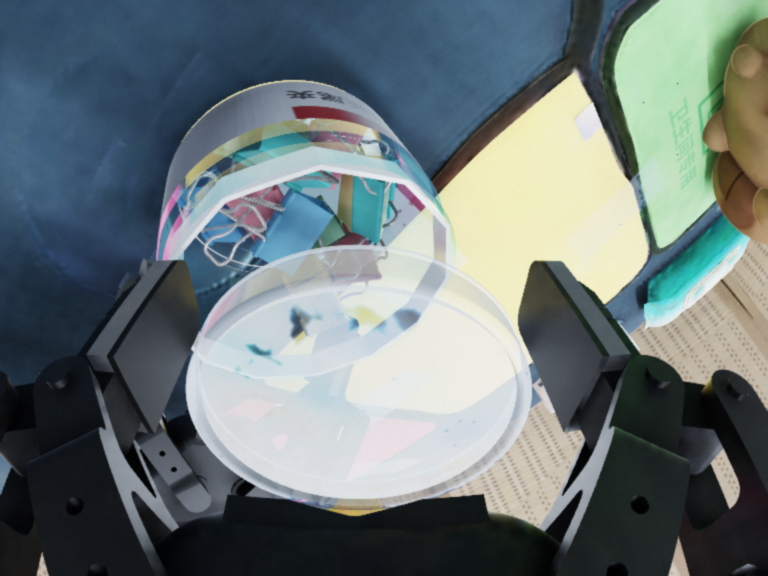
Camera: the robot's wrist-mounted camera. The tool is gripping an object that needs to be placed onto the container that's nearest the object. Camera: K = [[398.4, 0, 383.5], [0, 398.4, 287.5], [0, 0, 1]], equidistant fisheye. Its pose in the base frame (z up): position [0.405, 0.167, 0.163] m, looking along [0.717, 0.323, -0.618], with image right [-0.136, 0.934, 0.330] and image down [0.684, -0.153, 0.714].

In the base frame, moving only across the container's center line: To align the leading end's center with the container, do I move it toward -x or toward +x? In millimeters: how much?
15.7 mm -x
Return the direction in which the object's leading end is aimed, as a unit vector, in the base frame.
[0.27, 0.31, -0.91]
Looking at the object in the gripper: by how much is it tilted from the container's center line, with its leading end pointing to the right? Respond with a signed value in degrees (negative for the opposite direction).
14
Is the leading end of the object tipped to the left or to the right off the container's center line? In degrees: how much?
14° right
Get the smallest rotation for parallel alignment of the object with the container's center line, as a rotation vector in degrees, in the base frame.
[-18, 16, 0]
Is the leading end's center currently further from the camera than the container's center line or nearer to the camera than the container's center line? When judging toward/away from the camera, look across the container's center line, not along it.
further
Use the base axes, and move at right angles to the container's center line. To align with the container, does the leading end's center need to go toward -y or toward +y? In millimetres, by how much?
6.3 mm -y
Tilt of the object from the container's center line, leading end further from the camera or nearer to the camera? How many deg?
20° further
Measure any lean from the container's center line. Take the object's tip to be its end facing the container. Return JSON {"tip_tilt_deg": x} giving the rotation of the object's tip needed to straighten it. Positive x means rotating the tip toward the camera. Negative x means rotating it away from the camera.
{"tip_tilt_deg": 20}
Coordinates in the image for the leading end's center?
[358, 397]
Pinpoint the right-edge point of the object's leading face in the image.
[521, 366]
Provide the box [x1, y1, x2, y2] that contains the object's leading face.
[196, 244, 521, 482]
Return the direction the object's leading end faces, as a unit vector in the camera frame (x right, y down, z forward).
[-0.05, -0.52, 0.86]
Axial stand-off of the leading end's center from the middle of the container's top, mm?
29.1 mm
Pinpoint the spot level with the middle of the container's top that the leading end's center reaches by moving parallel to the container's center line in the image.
[334, 325]
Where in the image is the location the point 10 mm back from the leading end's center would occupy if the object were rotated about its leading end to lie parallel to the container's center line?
[368, 425]
